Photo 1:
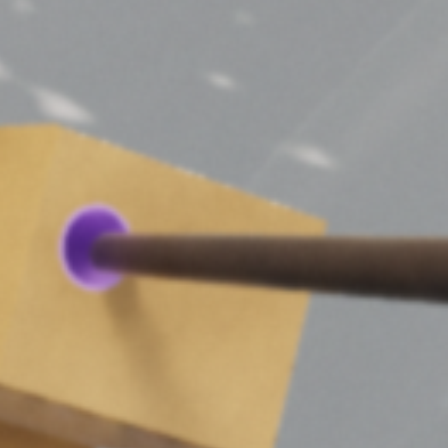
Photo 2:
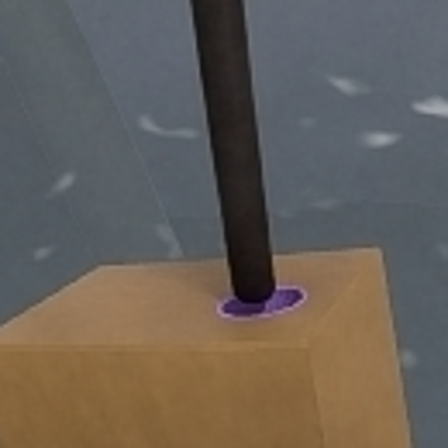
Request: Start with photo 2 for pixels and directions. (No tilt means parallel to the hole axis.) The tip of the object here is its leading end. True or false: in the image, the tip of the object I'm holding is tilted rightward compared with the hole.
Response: False
